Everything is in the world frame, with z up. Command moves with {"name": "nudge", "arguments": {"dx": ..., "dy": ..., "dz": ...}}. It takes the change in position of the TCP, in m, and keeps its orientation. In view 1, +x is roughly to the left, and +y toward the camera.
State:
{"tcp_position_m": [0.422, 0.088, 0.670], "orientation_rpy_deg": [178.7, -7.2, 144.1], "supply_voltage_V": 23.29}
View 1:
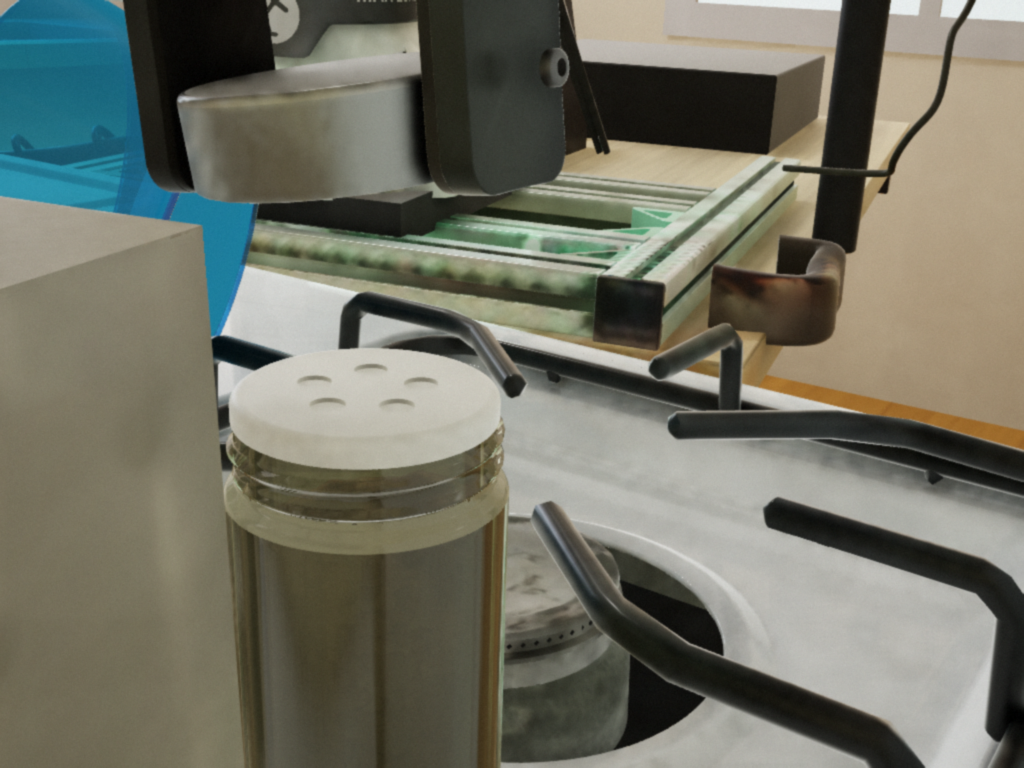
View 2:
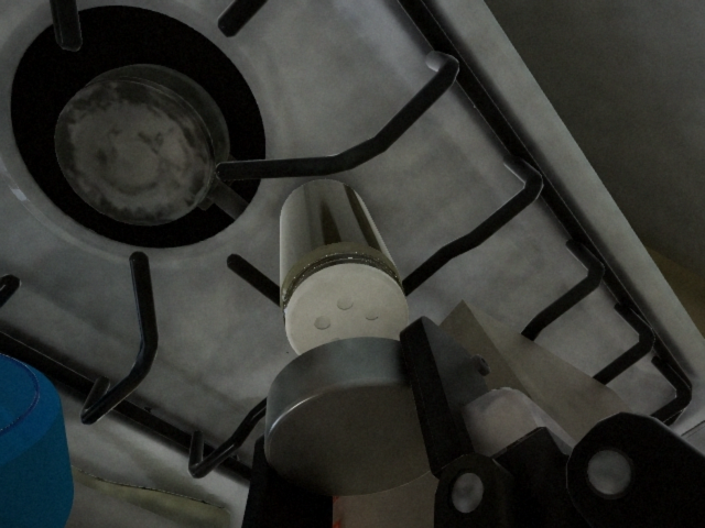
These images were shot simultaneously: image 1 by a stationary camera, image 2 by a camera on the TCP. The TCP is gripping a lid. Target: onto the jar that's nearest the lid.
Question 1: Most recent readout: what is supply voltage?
23.29 V
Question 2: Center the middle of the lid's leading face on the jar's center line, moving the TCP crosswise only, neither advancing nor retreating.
{"name": "nudge", "arguments": {"dx": -0.001, "dy": 0.002, "dz": 0.000}}
